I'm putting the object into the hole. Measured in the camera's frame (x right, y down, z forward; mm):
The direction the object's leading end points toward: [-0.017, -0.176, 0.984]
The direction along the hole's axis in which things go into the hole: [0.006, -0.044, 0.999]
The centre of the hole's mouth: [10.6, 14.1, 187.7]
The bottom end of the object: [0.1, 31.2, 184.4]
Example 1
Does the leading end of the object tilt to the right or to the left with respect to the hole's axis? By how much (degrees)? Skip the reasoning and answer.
left, 1°
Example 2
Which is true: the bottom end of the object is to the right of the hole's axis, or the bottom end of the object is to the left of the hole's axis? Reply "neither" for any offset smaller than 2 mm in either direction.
left
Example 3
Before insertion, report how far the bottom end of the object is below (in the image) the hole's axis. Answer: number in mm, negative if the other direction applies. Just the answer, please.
16.9
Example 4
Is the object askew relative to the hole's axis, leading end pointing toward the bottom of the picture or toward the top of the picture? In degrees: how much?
up, 8°
